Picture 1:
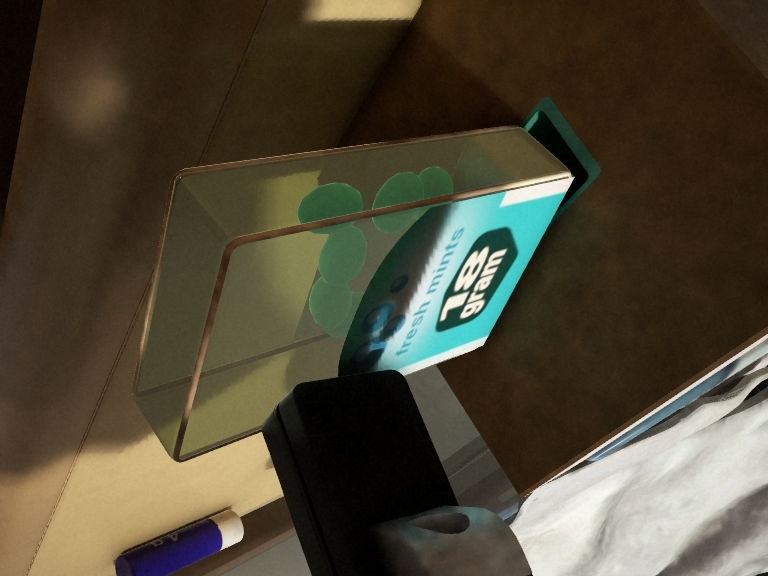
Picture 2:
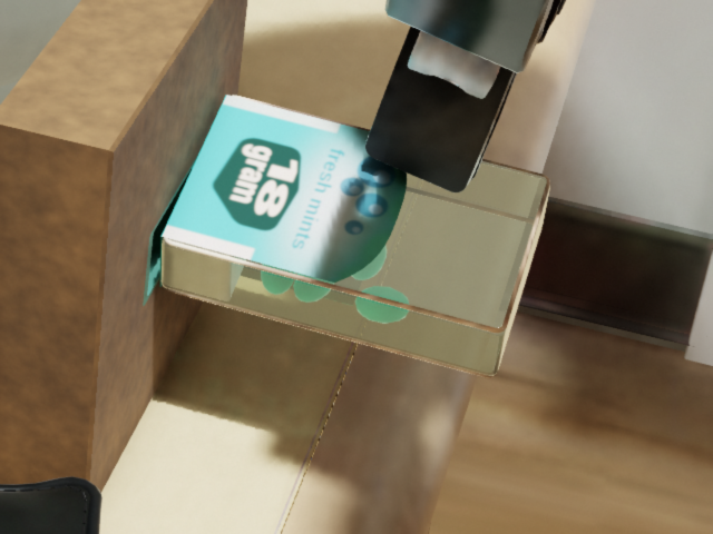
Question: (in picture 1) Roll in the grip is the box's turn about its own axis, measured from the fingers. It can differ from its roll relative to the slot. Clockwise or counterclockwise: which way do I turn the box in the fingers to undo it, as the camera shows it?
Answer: clockwise
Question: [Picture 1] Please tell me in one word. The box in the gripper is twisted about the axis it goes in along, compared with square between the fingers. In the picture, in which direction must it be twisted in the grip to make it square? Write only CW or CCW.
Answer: CW
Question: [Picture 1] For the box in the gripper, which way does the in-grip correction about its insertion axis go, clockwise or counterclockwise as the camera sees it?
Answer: clockwise
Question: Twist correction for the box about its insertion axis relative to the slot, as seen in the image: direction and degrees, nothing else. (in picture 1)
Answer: clockwise 14.4°
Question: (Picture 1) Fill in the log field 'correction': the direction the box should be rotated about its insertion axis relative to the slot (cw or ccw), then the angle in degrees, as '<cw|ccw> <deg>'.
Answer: cw 14.4
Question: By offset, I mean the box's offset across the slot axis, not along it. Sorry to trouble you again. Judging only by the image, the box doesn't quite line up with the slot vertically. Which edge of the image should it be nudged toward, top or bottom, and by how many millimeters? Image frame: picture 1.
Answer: Top, 4.2 mm
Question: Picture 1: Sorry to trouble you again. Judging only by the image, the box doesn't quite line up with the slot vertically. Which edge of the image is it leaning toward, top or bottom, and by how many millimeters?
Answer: Bottom, 4.2 mm
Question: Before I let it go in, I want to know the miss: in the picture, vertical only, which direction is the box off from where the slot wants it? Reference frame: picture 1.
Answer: Down
